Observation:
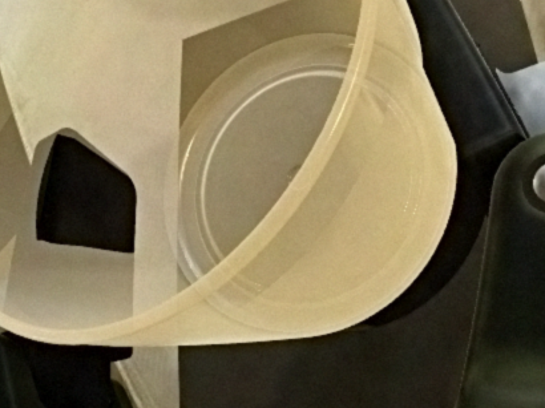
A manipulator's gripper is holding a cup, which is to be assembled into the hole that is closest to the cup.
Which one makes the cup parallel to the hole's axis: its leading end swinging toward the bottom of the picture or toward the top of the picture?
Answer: up
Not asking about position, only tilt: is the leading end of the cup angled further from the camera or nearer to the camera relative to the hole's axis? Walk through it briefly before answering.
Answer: If it were straight, the cup would be seen about 32° from end-on
It's seen about 28° from end-on
Its back end leans 32 - 28 = 4° nearer to the camera, so its leading end points further from the camera
=> further
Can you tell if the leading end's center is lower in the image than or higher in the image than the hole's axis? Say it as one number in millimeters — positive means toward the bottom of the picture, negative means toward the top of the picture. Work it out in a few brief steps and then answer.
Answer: Leading end at (302, 179), hole at (341, 179)
Gap along the axis ≈ 15.6 mm
Pushed straight in, it lands at (337, 194)
Its miss has a component of 15.1 px toward the bottom of the picture
Scale that way ≈ 4.63 px/mm
Offset = 15.1 / 4.63 = 3.3 mm
=> 3.3
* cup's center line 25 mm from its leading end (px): (238, 137)
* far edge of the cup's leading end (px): (198, 128)
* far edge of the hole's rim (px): (235, 131)
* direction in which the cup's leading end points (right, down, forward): [0.43, 0.43, 0.79]
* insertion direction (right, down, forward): [0.51, 0.38, 0.77]
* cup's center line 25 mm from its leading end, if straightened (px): (225, 145)
